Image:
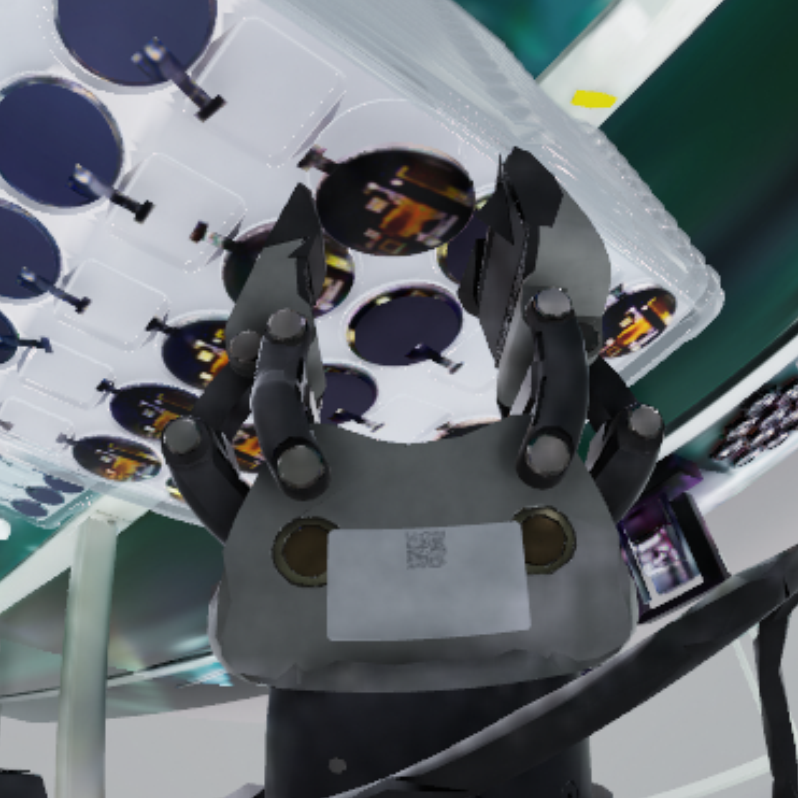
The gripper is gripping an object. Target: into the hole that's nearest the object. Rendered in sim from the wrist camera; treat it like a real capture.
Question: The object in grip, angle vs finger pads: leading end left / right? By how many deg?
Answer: Unclear from this view: somewhere between 30 degrees left and 6 degrees right. I'd look again from closer, or from another side.
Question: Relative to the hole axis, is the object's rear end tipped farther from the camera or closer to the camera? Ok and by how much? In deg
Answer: Farther, 9 degrees
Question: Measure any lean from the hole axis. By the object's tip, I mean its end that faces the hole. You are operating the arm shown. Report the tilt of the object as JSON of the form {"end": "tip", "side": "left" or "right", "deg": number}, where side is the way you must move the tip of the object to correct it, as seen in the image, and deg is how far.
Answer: {"end": "tip", "side": "left", "deg": 10}
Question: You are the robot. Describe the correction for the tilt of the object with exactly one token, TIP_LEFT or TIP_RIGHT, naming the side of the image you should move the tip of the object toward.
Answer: TIP_LEFT
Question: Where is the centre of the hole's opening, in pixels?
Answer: (387, 172)
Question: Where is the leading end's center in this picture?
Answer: (394, 200)
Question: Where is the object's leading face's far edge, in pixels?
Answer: (410, 248)
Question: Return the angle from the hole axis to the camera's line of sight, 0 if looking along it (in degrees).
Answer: 35 degrees
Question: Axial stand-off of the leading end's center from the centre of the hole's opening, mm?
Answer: 14.9 mm
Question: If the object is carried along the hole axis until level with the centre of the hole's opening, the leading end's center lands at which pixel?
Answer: (386, 171)
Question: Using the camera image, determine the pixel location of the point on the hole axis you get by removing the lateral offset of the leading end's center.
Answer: (395, 201)
